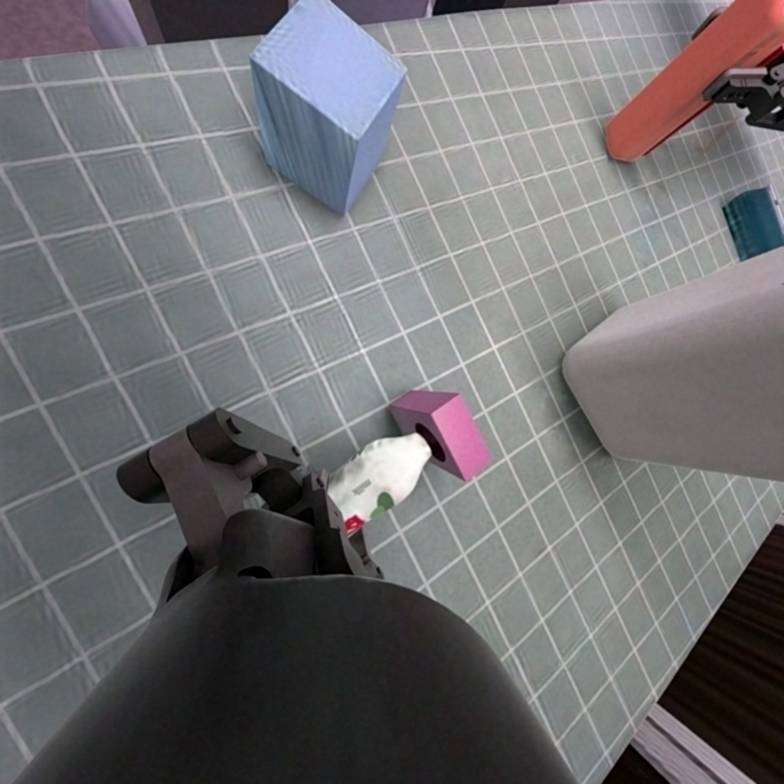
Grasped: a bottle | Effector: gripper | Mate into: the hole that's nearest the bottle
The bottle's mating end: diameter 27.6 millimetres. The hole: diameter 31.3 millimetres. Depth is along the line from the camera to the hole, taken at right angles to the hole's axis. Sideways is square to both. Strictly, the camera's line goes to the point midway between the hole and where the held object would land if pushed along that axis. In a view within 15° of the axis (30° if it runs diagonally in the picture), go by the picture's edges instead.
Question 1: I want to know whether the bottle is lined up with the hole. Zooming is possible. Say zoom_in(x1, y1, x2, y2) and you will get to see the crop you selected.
zoom_in(310, 350, 480, 520)
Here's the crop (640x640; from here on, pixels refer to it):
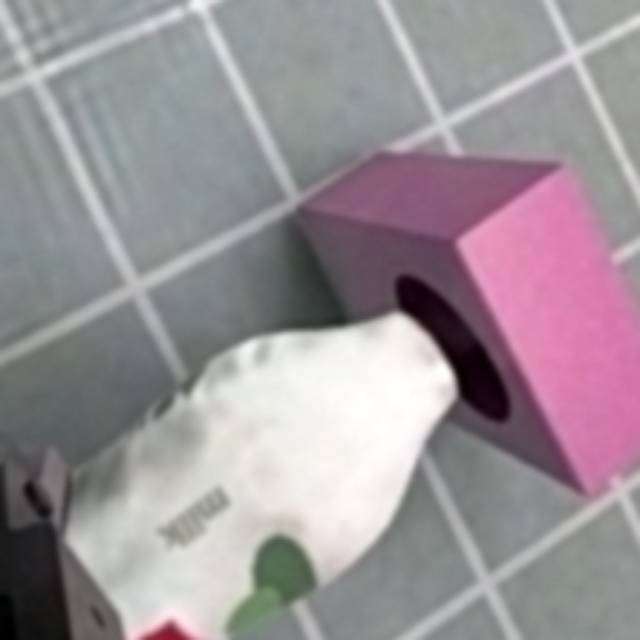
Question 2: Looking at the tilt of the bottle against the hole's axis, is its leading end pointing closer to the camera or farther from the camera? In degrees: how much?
4° closer
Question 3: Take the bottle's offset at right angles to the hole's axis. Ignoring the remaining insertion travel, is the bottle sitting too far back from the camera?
No.
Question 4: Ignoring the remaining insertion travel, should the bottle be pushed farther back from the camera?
Yes.
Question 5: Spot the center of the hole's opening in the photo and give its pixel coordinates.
(450, 348)
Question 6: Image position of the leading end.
(428, 352)
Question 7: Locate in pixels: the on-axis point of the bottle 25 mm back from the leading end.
(306, 440)
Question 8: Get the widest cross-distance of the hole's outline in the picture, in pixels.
182
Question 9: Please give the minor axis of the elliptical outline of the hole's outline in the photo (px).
54
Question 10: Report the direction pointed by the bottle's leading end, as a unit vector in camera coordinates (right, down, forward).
[0.82, -0.53, 0.23]
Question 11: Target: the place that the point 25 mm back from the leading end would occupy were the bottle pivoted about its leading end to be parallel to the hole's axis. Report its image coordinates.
(308, 440)
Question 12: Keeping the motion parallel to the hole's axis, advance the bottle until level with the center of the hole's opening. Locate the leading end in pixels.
(455, 332)
